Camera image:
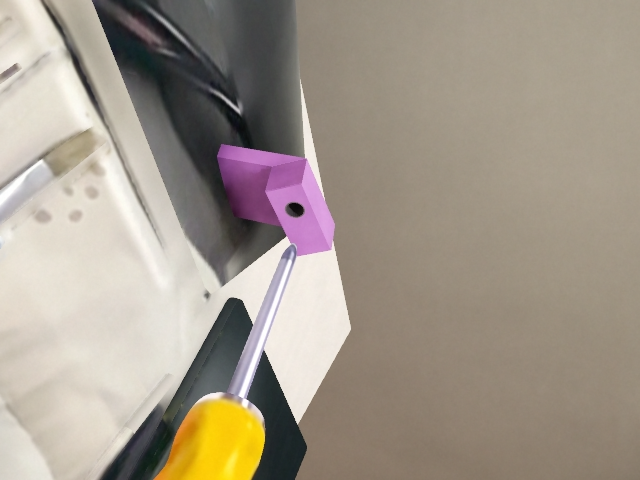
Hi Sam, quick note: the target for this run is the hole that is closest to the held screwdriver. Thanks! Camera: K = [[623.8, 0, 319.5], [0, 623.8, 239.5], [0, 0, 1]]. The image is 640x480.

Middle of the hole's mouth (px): (294,209)
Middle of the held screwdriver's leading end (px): (293,245)
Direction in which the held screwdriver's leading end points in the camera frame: [0.17, -0.52, 0.83]
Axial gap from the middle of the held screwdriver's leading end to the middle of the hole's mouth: 12.0 mm
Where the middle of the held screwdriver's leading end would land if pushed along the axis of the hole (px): (298,224)
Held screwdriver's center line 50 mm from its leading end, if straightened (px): (271,355)

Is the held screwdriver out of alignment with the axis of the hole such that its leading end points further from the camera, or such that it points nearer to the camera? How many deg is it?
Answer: Further, 9°

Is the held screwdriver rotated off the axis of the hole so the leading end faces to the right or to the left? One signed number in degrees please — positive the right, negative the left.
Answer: 6

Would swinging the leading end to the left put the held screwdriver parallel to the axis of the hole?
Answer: Yes

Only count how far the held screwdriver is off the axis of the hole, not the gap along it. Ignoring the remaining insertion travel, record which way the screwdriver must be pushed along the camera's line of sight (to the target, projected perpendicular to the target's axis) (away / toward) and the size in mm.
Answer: Toward, 6.6 mm

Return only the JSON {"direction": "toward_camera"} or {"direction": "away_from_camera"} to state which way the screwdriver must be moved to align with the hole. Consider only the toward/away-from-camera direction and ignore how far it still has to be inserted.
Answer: {"direction": "toward_camera"}
